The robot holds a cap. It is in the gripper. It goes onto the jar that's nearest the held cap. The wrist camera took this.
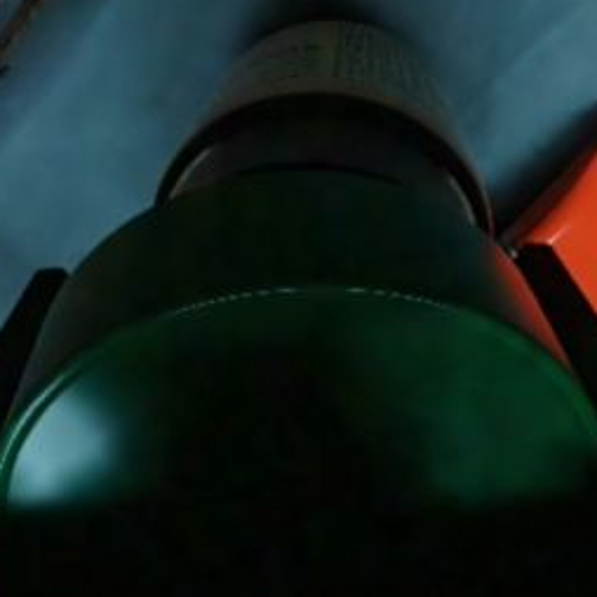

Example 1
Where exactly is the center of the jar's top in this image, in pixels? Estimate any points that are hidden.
x=310, y=324

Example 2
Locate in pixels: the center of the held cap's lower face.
x=295, y=397

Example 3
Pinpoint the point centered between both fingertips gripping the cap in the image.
x=288, y=280

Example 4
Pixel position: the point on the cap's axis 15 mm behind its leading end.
x=302, y=493

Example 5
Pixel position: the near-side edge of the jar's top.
x=330, y=161

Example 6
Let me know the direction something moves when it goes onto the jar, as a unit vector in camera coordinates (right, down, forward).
[0.07, -0.46, 0.88]

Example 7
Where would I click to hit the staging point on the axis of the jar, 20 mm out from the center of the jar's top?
x=300, y=411

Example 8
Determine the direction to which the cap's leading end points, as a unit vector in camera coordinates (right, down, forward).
[-0.06, -0.47, 0.88]

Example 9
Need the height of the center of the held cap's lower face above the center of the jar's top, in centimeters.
2.4

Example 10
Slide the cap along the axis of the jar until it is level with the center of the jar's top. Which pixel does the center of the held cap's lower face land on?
x=308, y=291

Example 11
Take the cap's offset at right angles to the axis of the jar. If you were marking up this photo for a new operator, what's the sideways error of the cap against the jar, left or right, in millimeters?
Left, 1 mm

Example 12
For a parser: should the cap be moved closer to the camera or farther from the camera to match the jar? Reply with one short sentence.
It should be moved farther from the camera.

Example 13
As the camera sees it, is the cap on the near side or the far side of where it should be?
the near side
